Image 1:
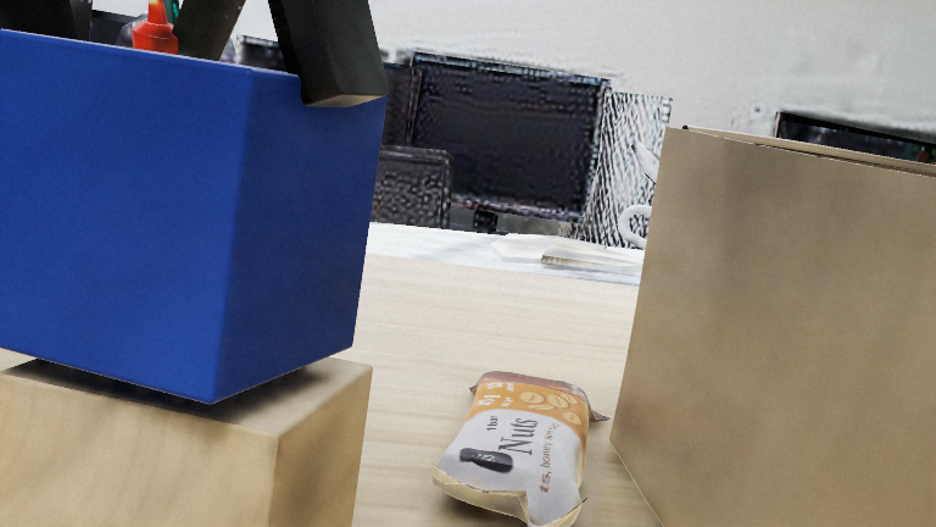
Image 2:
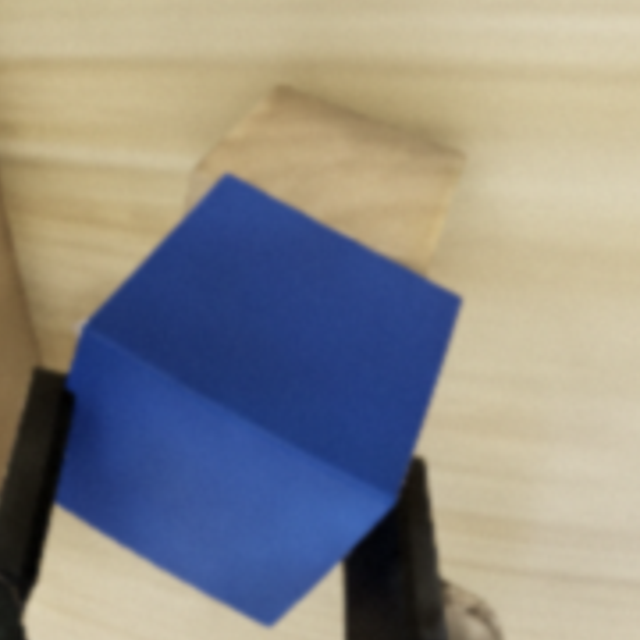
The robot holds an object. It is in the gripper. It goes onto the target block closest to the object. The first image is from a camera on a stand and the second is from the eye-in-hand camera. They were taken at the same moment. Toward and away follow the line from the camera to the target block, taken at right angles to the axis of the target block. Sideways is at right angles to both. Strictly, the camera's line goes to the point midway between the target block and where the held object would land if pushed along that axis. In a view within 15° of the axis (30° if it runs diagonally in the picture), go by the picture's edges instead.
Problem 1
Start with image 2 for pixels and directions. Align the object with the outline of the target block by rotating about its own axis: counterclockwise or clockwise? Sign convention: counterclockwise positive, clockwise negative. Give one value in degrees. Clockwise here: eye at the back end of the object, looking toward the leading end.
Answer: 7
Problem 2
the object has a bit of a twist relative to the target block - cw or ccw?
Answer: cw
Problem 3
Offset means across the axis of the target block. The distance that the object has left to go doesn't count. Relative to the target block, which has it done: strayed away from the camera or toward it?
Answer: toward
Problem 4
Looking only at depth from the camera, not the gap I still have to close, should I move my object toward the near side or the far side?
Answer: Toward the far side.
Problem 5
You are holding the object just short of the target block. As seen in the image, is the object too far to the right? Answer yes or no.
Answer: Yes
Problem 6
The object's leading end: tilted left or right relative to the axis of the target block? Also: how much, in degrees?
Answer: 0 degrees
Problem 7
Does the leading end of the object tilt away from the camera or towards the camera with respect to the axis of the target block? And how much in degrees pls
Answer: 0 degrees
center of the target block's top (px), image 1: [202, 368]
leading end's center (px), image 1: [167, 342]
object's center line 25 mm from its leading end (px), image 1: [182, 206]
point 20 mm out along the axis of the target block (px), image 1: [214, 261]
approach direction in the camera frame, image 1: [-0.14, 0.98, 0.15]
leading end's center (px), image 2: [297, 322]
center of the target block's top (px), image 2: [276, 312]
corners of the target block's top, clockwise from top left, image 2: [189, 168], [430, 267], [352, 434], [153, 343]
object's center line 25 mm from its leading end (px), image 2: [250, 401]
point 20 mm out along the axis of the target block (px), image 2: [240, 371]
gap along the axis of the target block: 5 mm
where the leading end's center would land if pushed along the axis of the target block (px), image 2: [304, 309]
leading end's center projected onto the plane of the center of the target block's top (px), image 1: [164, 367]
